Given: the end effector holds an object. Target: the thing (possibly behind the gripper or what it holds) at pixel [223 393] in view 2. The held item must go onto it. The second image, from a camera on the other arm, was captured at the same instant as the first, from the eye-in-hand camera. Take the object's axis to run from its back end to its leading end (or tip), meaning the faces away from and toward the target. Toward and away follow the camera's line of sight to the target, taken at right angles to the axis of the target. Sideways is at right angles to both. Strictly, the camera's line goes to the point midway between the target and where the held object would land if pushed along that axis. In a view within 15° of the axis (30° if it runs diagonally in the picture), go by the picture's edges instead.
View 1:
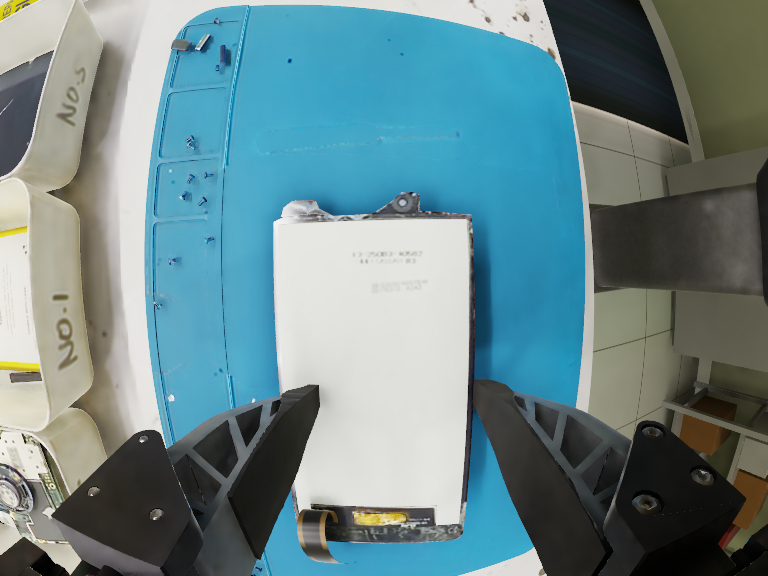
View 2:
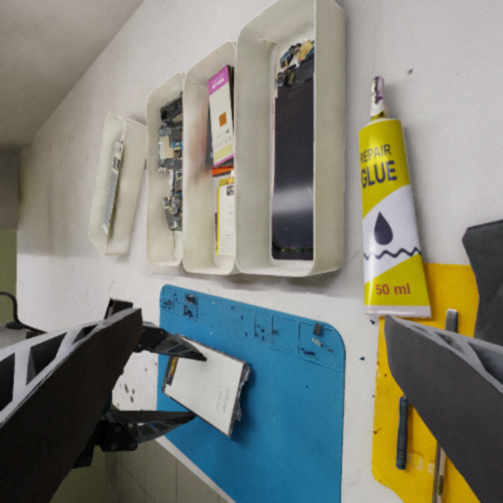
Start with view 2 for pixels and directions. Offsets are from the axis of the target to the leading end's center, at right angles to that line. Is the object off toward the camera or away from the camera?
away from the camera
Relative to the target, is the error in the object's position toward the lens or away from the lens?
Away from the lens
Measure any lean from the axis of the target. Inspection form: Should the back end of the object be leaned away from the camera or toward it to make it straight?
The back end should be leaned 8° away from the camera.
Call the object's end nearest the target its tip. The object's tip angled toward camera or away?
away
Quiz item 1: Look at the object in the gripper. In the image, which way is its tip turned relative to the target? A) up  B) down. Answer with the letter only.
B
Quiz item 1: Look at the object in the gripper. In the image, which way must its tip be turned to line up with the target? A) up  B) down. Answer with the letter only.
A
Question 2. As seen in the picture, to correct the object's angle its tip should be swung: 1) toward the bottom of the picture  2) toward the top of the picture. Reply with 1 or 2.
2
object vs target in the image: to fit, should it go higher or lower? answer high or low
low
